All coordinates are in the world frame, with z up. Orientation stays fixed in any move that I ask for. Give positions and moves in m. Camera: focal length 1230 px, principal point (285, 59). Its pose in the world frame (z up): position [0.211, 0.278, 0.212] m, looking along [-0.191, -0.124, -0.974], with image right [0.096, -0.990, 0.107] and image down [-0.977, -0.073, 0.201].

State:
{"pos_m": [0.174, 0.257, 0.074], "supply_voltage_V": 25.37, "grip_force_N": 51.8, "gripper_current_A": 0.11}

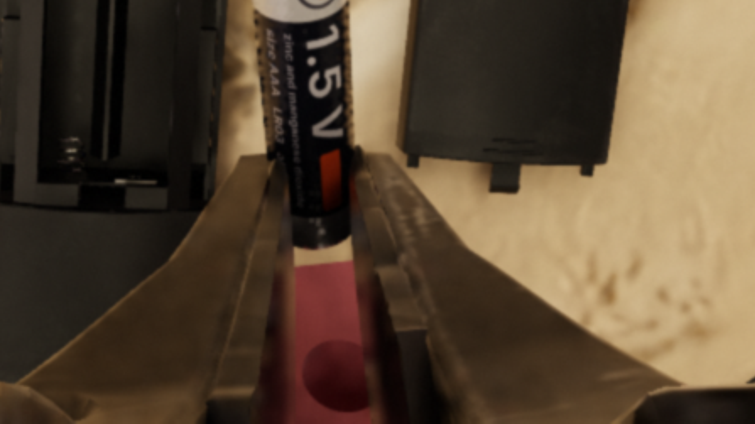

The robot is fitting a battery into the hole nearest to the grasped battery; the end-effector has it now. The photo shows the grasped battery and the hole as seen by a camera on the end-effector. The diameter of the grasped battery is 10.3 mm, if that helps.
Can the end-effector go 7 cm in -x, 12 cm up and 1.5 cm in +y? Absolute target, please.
[0.104, 0.272, 0.194]
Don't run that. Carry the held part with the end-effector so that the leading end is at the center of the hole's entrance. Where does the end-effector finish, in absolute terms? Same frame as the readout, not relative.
[0.150, 0.250, 0.066]
